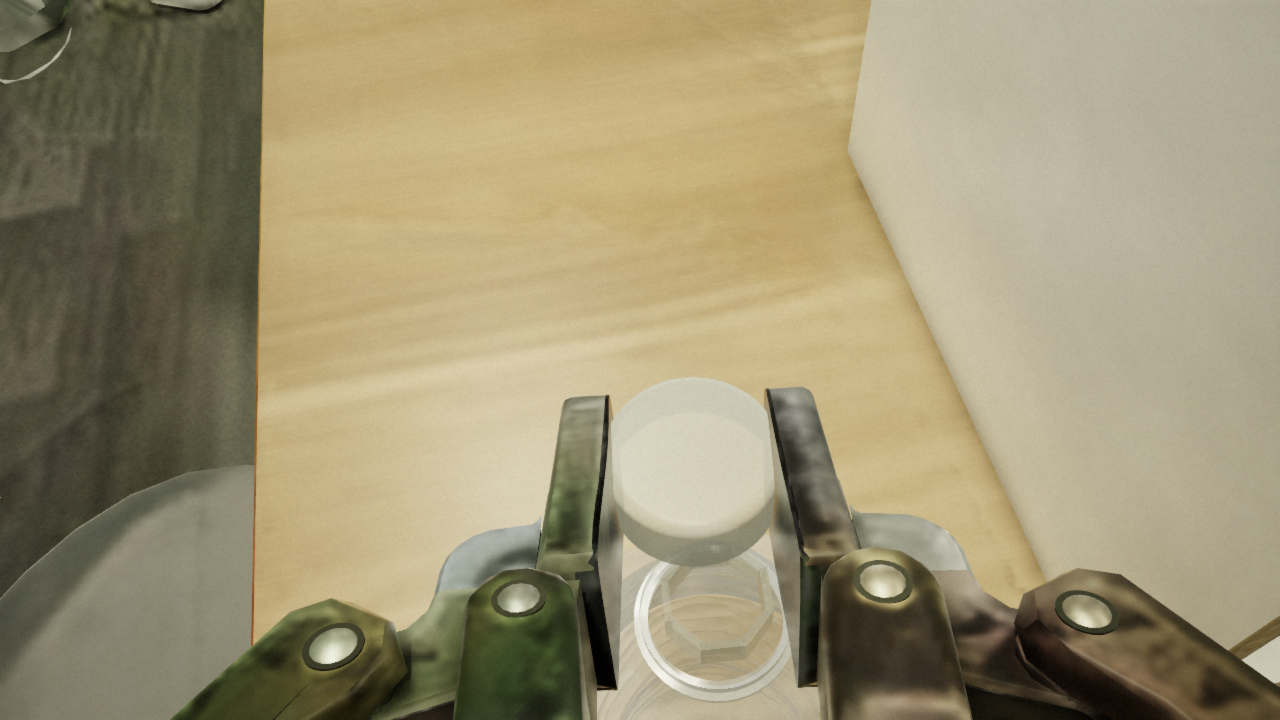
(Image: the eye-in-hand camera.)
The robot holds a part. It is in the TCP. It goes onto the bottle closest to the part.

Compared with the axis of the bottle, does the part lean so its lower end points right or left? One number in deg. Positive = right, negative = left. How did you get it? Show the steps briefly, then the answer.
Lower end at [693, 485]
10 mm back along its center line: [692, 452]
If it were straight, that would be at [692, 453]
The difference has a component of 0.7 px left
At about 7.2 px/mm, that's 0.7 / 7.2 = 0.1 mm
Its tail end leans asin(0.1 / 10) = 1° that way, so its lower end points right
Answer: 1
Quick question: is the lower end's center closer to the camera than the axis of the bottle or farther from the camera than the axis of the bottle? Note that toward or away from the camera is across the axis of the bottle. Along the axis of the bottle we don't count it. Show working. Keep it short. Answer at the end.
Lower end at [693, 485], bottle at [716, 594]
Gap along the axis ≈ 32.6 mm
Pushed straight on, it lands at [696, 568]
Its miss has a component of 25.8 px farther from the camera
Scale that way ≈ 5.5 px/mm
Offset = 25.8 / 5.5 = 4.7 mm
Answer: farther
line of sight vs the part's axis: 27 degrees
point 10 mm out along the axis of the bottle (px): [716, 572]
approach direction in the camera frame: [0.06, 0.55, 0.83]
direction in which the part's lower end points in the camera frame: [0.07, 0.56, 0.82]
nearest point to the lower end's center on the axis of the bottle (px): [717, 515]
